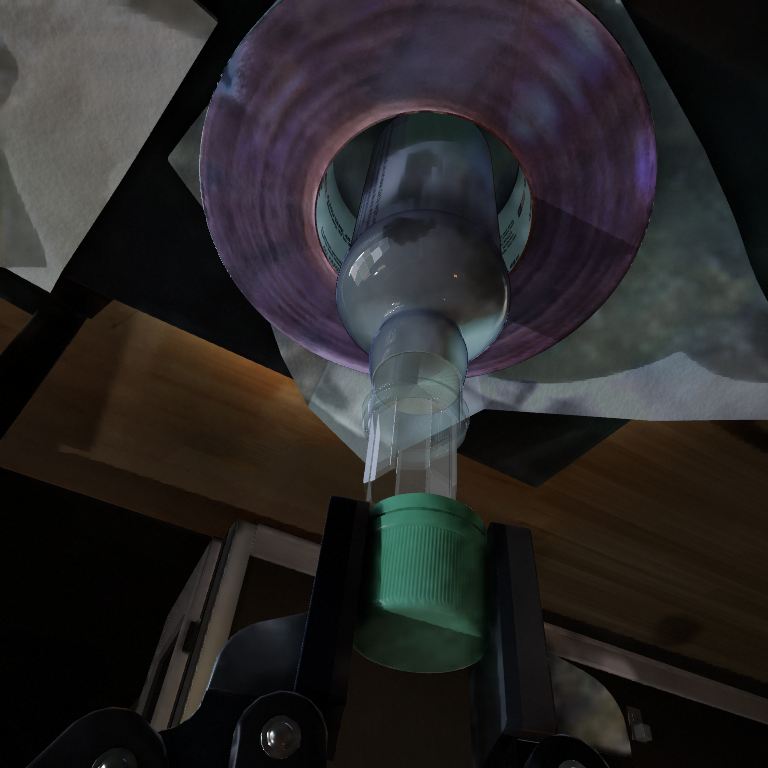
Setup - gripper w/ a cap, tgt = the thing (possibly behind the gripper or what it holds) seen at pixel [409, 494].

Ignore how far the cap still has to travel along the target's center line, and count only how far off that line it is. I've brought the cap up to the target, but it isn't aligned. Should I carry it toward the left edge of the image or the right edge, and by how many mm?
The left edge, 3.1 mm

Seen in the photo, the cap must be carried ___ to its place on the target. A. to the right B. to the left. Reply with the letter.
B

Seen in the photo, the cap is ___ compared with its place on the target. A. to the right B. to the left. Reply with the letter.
A

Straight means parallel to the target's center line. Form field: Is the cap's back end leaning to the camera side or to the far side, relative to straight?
The back end leans 3° to the camera side.

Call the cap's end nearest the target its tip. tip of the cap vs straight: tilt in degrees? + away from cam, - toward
+3°
